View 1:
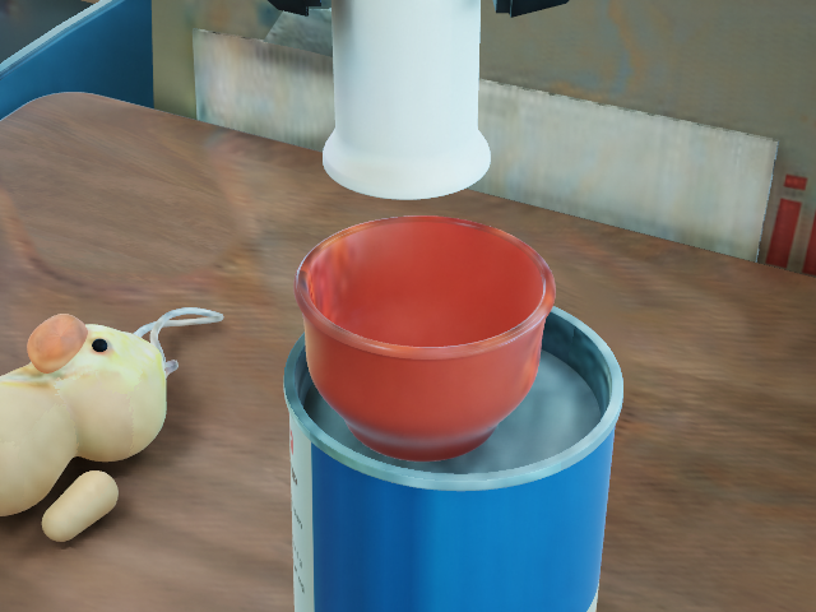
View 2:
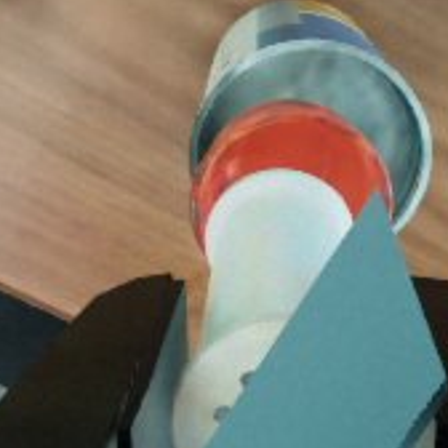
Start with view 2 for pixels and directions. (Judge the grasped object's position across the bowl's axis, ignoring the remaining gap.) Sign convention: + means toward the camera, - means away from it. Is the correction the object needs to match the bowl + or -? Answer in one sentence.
The correction is -.

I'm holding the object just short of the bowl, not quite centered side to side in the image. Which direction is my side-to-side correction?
Rightward.

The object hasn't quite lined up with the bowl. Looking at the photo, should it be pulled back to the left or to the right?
It should be pulled back to the right.
